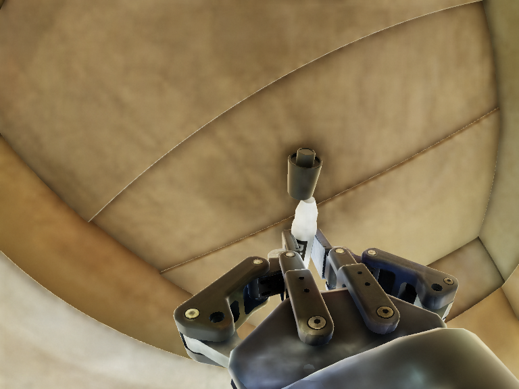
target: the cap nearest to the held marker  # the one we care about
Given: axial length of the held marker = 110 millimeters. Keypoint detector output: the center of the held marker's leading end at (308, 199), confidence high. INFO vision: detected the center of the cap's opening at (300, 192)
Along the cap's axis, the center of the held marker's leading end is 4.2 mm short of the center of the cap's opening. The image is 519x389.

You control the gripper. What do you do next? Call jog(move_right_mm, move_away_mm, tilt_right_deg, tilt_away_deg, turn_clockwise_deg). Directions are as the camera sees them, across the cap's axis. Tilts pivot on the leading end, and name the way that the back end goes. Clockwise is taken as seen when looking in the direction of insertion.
jog(-5.7, 0.1, -3, 1, 0)
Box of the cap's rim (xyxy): [288, 184, 312, 199]
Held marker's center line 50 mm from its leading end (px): (300, 251)
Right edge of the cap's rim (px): (312, 194)
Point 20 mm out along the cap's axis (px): (296, 216)
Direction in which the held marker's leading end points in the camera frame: [-0.02, -0.80, -0.60]
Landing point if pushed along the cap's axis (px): (309, 194)
